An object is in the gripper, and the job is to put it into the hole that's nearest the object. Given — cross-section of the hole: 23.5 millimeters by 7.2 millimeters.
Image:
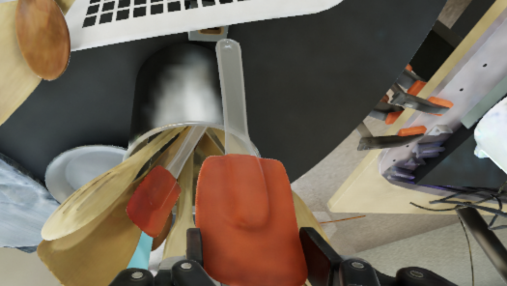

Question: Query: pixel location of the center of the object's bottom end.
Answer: [227, 40]
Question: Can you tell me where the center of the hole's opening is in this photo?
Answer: [210, 30]
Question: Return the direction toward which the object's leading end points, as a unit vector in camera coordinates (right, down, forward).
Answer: [0.02, -0.76, 0.64]
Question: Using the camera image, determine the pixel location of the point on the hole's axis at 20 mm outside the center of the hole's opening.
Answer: [212, 39]
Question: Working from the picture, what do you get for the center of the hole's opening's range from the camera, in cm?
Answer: 37.2 cm
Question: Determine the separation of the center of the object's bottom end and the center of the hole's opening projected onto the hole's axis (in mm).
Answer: 35.5
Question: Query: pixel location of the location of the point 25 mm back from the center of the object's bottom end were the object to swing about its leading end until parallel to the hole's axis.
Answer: [230, 53]
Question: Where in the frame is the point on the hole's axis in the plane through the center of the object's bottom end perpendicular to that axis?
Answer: [214, 46]
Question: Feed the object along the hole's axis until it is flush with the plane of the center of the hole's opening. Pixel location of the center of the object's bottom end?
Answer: [222, 24]
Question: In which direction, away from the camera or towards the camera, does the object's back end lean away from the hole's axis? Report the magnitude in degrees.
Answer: 3° towards
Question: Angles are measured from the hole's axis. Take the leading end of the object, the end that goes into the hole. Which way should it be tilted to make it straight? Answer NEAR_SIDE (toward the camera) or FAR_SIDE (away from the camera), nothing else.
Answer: NEAR_SIDE
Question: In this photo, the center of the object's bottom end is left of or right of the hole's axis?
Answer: Right
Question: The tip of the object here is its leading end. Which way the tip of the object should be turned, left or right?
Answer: It should be turned to the left.
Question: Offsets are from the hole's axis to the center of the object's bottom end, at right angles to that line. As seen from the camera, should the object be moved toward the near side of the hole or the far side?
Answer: far
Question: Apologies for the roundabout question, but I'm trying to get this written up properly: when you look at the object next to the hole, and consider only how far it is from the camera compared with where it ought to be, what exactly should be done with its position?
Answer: Move it farther from the camera
